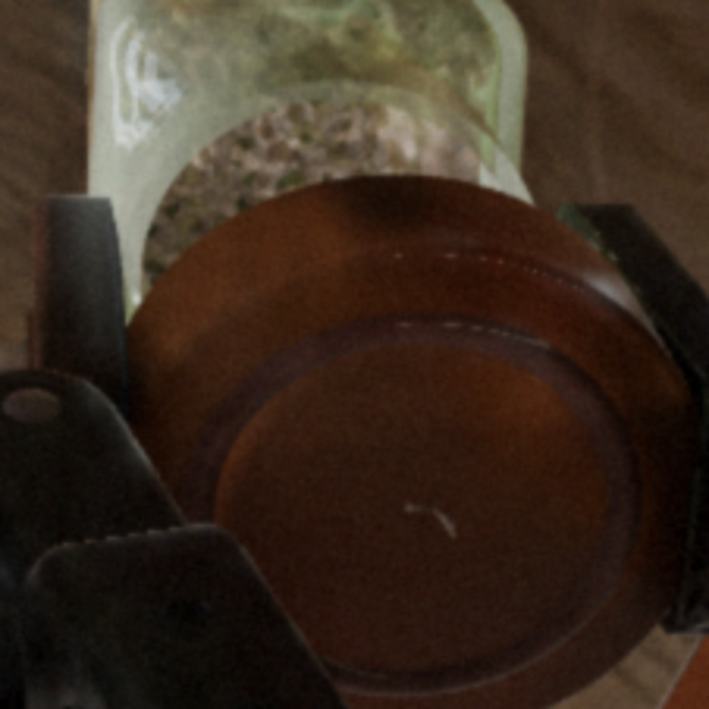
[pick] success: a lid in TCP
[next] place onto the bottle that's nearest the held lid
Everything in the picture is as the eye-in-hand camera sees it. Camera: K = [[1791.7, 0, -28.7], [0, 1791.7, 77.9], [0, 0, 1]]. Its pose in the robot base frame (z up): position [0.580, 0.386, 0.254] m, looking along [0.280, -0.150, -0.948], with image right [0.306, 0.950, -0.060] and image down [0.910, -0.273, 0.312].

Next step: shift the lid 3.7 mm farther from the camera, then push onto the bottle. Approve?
No. That move goes the wrong way. Tilt the lid's rear end 4.0° closer to the camera, pivoting on its leading end. Shift the lid 3.7 mm closer to the camera. Then push it straight on.
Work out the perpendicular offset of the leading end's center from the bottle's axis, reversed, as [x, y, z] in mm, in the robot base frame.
[-3.7, -0.5, 0.0]
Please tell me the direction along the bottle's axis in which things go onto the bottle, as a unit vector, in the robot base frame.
[0.00, 0.00, -1.00]
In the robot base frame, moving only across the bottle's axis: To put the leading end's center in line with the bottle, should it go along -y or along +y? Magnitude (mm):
-y, 0.5 mm
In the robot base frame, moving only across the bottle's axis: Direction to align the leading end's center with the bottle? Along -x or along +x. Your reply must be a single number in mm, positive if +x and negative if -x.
-3.7
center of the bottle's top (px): (330, 279)
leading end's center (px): (380, 424)
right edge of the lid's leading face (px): (660, 347)
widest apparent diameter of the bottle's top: 427 px
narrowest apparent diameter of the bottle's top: 383 px
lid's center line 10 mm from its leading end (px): (404, 496)
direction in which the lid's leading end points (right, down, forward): [0.03, -0.37, 0.93]
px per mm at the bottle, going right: 11.1
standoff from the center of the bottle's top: 20.6 mm
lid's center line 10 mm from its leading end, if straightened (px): (401, 489)
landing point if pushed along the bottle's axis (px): (345, 313)
